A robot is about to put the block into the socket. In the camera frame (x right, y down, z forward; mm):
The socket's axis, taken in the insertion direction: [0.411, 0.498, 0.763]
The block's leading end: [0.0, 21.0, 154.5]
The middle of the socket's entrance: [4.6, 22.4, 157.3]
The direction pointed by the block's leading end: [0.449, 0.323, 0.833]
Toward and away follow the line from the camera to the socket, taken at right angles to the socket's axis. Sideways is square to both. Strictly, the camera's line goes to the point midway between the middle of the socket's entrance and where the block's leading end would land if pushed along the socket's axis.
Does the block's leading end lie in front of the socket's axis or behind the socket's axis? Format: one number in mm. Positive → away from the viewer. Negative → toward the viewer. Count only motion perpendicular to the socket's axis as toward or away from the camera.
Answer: 1.6
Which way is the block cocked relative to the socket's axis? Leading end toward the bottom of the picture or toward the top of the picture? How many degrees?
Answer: Up, 9 deg
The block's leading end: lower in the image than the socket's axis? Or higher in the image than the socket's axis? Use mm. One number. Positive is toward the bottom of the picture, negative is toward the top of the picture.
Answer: 2.4
